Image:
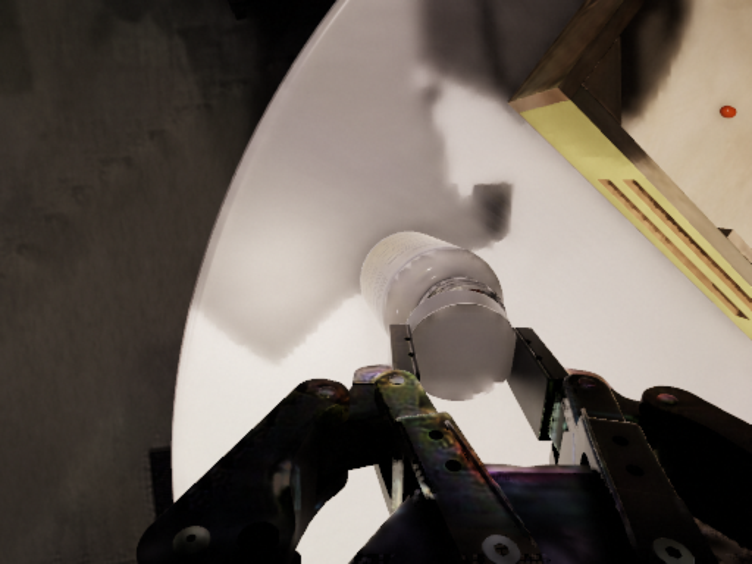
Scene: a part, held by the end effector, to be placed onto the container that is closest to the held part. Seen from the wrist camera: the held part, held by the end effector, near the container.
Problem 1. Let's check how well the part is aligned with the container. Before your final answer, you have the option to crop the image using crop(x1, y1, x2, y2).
crop(350, 220, 570, 440)
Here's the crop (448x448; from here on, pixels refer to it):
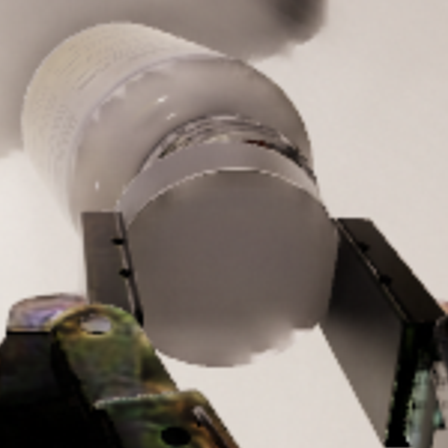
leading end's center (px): (216, 240)
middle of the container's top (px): (238, 220)
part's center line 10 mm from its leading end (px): (226, 270)
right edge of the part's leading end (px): (326, 243)
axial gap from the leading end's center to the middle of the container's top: 10.3 mm
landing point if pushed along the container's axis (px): (197, 222)
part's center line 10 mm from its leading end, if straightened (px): (237, 260)
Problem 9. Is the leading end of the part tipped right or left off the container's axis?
right
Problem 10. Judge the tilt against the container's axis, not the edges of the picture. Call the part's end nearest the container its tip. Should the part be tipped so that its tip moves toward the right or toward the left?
Its tip should move toward the left.
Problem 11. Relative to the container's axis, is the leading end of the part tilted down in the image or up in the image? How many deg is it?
10° up
